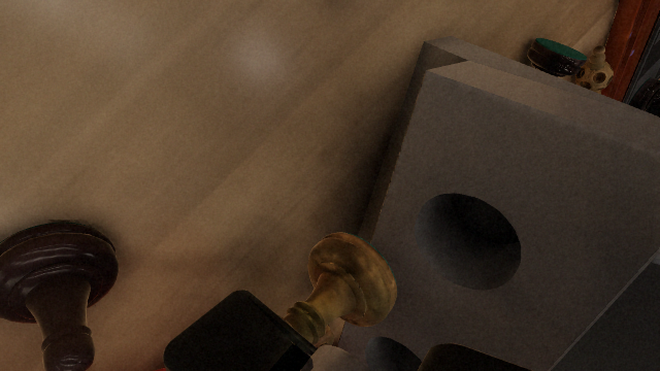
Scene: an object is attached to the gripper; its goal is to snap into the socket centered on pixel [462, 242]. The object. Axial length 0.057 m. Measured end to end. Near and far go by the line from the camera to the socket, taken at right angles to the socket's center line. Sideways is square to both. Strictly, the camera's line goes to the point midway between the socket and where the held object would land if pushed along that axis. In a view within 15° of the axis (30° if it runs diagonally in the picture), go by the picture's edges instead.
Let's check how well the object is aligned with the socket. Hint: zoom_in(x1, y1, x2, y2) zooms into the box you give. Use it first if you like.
zoom_in(250, 1, 620, 371)
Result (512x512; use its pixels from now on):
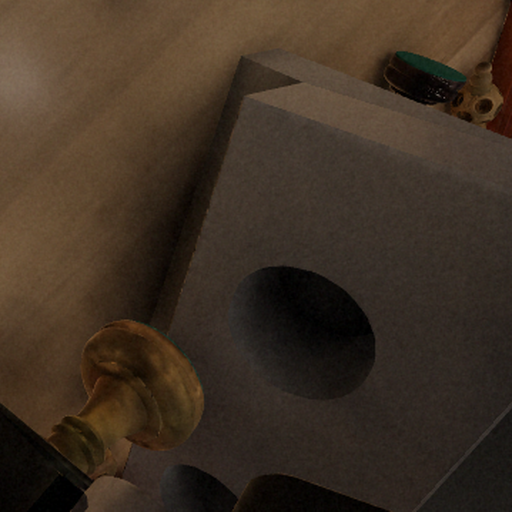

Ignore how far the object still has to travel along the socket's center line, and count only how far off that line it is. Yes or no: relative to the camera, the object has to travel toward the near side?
Yes

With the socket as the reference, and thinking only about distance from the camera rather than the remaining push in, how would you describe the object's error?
Further from the camera than the target

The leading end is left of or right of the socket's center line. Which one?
Left

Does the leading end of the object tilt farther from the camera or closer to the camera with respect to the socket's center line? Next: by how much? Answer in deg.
Closer, 3°

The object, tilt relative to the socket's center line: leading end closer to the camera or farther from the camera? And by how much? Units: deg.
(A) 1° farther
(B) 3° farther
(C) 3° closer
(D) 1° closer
C
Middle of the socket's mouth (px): (294, 334)
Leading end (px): (150, 374)
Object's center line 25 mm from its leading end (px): (83, 438)
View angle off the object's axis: 51°
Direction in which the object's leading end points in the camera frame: [0.62, -0.38, 0.69]
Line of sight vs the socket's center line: 34°
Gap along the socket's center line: 20.5 mm
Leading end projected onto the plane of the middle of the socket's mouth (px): (191, 337)
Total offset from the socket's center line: 29.2 mm
